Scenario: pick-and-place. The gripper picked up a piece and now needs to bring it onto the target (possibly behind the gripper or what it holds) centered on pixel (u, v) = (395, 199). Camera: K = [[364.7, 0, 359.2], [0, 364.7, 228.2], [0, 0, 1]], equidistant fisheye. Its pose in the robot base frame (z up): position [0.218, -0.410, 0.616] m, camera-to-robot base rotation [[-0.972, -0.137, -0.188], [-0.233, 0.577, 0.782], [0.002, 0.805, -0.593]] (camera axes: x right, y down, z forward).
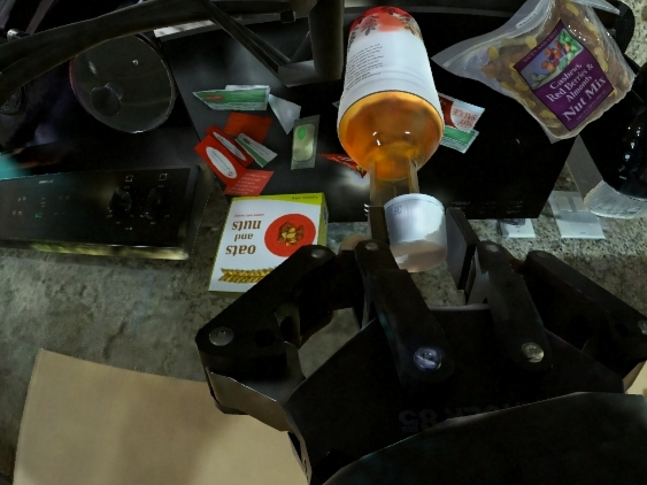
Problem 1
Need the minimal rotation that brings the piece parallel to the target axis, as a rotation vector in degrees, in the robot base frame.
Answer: [2, -2, 0]
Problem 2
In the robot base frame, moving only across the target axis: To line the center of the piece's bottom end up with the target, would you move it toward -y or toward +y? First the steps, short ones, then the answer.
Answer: Move to the right ≈ -8.0 mm, along [-0.92, -0.38, 0.00]
Move away from the viewer ≈ 4.2 mm, along [-0.38, 0.92, 0.00]
y: -8.0 × -0.38 + 4.2 × 0.92 = 6.9 mm
Answer: +y
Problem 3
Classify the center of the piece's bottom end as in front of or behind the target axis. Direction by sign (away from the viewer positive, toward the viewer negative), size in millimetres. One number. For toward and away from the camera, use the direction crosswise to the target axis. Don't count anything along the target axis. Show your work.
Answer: Leading end at (412, 214), target at (395, 199)
Gap along the axis ≈ 13.7 mm
Pushed straight on, it lands at (410, 192)
Its miss has a component of 5.4 px toward the viewer
Scale that way ≈ 1.3 px/mm
Offset = 5.4 / 1.3 = 4.2 mm
Answer: -4.2
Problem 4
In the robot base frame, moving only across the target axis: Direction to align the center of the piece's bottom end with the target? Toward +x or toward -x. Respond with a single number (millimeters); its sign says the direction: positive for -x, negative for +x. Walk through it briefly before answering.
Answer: Move to the right ≈ -8.0 mm, along [-0.92, -0.38, 0.00]
Move away from the viewer ≈ 4.2 mm, along [-0.38, 0.92, 0.00]
x: -8.0 × -0.92 + 4.2 × -0.38 = 5.8 mm
Answer: -5.8
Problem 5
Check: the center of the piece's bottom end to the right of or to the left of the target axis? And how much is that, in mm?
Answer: right, 8.0 mm
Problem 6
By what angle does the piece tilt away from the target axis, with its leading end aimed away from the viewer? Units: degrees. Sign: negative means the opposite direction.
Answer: -1
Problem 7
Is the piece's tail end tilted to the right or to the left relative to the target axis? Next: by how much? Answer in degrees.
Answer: left, 2°
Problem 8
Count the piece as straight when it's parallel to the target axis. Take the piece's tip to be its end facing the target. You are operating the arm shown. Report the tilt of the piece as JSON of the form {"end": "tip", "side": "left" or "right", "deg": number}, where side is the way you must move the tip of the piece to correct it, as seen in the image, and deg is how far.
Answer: {"end": "tip", "side": "left", "deg": 2}
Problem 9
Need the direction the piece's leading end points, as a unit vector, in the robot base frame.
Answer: [-0.03, -0.04, -1.00]
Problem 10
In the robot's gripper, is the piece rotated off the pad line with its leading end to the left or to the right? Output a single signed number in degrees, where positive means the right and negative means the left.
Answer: +1
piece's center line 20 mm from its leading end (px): (414, 249)
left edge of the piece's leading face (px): (380, 216)
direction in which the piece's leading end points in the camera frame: [0.04, -0.82, 0.57]
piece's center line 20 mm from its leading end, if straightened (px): (416, 248)
